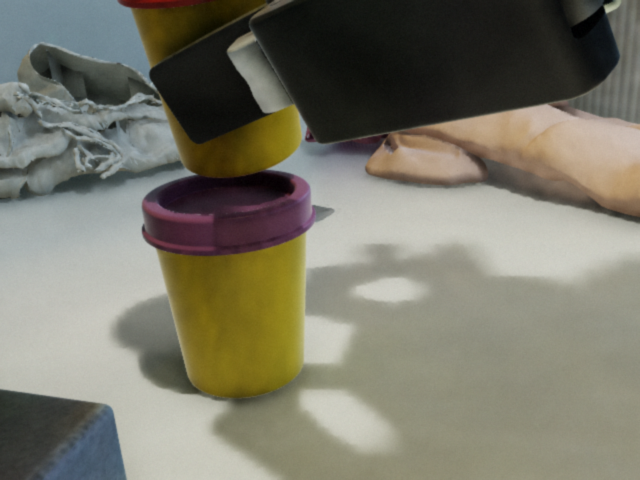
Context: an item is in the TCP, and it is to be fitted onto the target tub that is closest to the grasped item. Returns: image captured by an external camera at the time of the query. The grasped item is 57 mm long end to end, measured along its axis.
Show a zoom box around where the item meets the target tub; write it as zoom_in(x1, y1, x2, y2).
zoom_in(30, 0, 390, 360)
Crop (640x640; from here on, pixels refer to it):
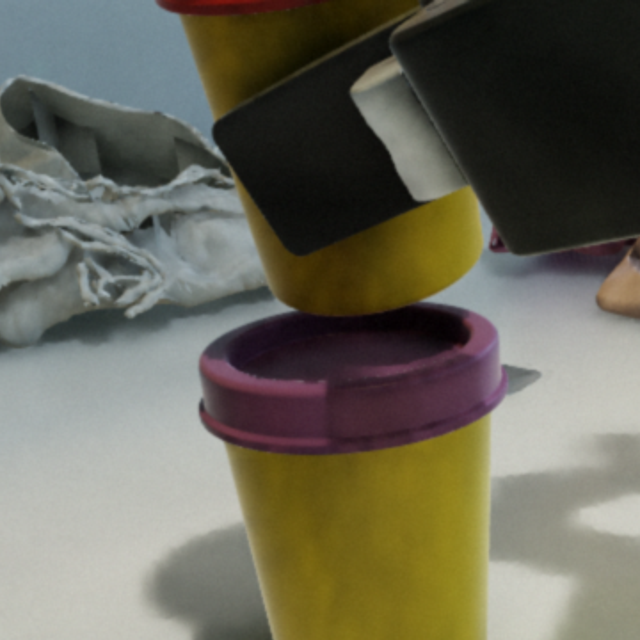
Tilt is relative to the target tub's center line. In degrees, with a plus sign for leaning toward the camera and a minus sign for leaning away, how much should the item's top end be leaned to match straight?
-12°
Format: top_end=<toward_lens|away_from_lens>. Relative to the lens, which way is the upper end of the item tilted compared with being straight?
top_end=toward_lens
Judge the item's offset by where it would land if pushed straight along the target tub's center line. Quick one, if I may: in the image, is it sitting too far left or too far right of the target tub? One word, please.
right
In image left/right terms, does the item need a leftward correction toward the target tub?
Yes
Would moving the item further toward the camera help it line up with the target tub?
Yes
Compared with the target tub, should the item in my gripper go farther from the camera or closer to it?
It should go closer to the camera.
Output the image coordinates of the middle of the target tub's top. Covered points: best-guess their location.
(349, 339)
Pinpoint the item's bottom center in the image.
(377, 265)
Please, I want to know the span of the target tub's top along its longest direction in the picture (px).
300 px
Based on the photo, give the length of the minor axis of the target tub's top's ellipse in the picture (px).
87 px
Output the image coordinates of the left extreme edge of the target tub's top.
(197, 354)
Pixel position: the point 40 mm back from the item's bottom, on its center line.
(320, 21)
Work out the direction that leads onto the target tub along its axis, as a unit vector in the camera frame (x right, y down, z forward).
[0.06, 0.93, 0.37]
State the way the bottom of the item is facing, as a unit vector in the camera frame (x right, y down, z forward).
[0.14, 0.82, 0.56]
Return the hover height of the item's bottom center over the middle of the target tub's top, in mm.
8 mm
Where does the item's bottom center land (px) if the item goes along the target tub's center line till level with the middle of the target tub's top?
(382, 313)
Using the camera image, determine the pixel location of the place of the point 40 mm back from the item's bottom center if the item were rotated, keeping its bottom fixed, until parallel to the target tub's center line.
(351, 9)
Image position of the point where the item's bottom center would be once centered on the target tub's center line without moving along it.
(344, 287)
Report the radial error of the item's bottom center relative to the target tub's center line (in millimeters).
14 mm
